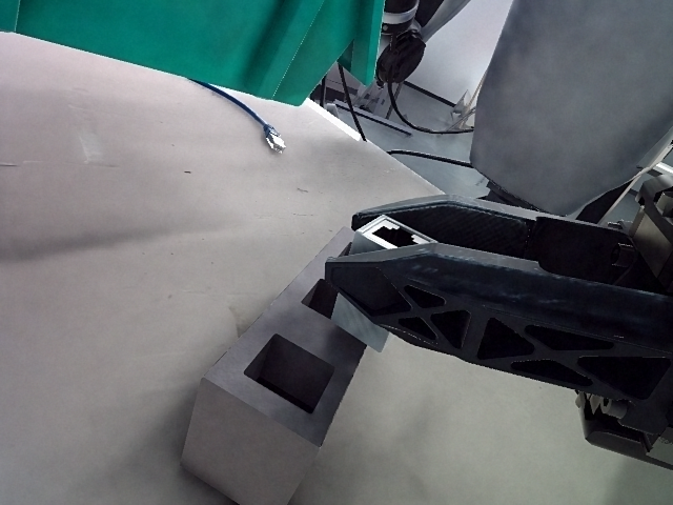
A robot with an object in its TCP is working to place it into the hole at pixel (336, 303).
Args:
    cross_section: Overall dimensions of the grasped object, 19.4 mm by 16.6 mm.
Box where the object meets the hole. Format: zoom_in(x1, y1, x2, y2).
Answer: zoom_in(230, 180, 520, 470)
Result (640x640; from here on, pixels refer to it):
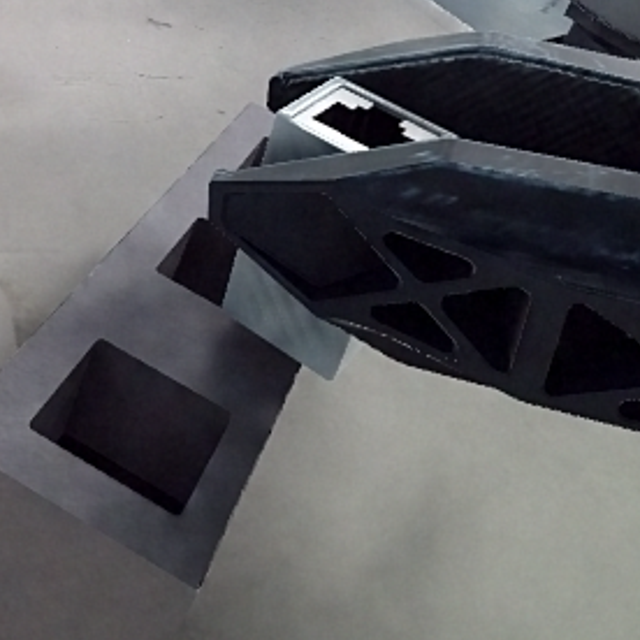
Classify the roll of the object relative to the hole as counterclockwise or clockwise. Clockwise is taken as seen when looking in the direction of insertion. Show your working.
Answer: Across its leading end, its midline runs from (249, 285) to (357, 354)
Matched to the hole, that would run from (242, 292) to (362, 345)
So it's rolled about 13° clockwise
Answer: clockwise
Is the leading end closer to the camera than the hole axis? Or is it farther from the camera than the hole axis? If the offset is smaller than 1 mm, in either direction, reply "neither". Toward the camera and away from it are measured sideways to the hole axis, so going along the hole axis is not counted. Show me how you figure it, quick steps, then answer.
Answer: Leading end at (301, 318), hole at (234, 272)
Gap along the axis ≈ 4.0 mm
Pushed straight in, it lands at (291, 336)
Its miss has a component of 30.6 px closer to the camera
Scale that way ≈ 4.07 px/mm
Offset = 30.6 / 4.07 = 7.5 mm
Answer: closer
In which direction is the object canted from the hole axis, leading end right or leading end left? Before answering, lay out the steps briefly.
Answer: Leading end at (301, 318)
30 mm back along its center line: (359, 154)
If it were straight, that would be at (387, 161)
The difference has a component of 28.0 px left
At about 7.72 px/mm, that's 28.0 / 7.72 = 3.6 mm
Its top leans asin(3.6 / 30) = 7° that way, so its leading end points right
Answer: right
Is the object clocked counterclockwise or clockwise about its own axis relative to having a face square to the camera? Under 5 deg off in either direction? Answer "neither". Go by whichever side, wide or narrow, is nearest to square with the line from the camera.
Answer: clockwise
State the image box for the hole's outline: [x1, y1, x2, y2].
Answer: [154, 215, 307, 337]
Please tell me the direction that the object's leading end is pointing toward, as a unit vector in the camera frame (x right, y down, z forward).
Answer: [-0.21, 0.81, 0.54]
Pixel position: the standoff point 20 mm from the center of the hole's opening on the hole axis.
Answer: (279, 175)
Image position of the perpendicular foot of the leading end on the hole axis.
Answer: (242, 254)
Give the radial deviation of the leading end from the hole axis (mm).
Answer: 14.6 mm
